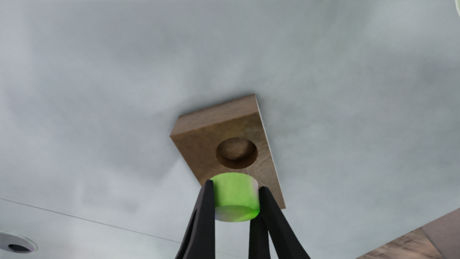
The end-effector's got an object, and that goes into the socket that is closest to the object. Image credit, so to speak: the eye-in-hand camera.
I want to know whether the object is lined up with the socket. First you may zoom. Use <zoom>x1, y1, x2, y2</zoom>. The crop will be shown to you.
<zoom>170, 100, 300, 230</zoom>
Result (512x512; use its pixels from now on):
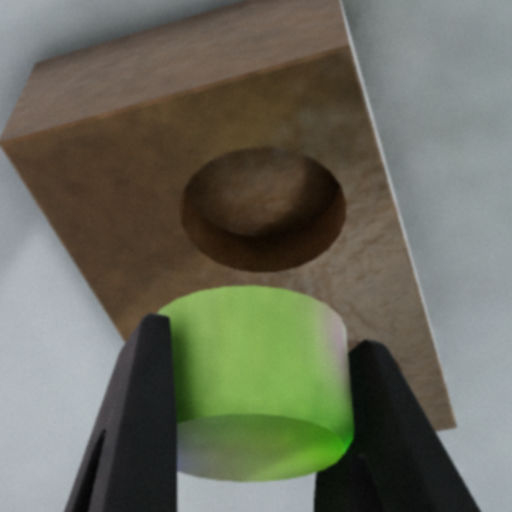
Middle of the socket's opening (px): (262, 213)
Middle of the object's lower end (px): (246, 336)
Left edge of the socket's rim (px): (179, 213)
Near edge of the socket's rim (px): (263, 146)
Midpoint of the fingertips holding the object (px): (253, 341)
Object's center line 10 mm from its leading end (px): (247, 400)
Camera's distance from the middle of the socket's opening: 13.8 cm
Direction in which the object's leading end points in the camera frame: [0.01, -0.73, 0.68]
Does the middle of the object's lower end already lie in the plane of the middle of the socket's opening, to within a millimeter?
No
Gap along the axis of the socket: 28 mm
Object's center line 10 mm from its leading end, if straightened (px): (246, 392)
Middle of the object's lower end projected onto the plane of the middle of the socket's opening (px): (247, 213)
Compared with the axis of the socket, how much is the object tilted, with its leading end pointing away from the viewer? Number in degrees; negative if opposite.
-13
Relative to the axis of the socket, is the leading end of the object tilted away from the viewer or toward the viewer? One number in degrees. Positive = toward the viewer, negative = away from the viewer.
13
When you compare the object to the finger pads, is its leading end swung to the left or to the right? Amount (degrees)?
1° right
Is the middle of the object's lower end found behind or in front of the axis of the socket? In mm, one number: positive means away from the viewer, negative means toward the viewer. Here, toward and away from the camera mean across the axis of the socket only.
0
